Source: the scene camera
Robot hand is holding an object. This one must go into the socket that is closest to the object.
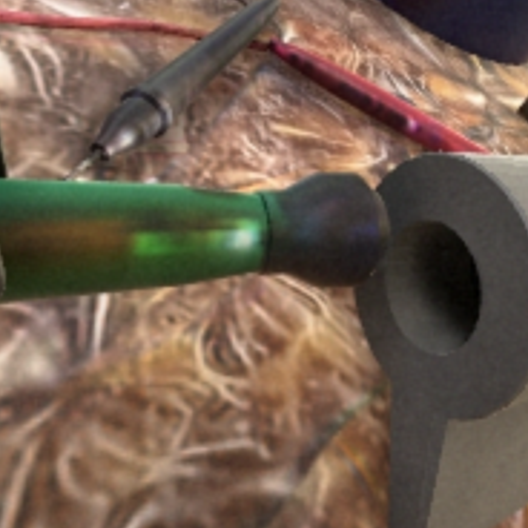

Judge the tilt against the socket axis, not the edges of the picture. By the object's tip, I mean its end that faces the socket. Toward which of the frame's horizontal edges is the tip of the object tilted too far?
Toward the bottom edge
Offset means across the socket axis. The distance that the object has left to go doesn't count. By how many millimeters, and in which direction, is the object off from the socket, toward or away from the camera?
8.3 mm away from the camera
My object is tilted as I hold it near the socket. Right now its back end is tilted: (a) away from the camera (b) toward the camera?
a
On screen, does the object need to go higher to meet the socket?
No
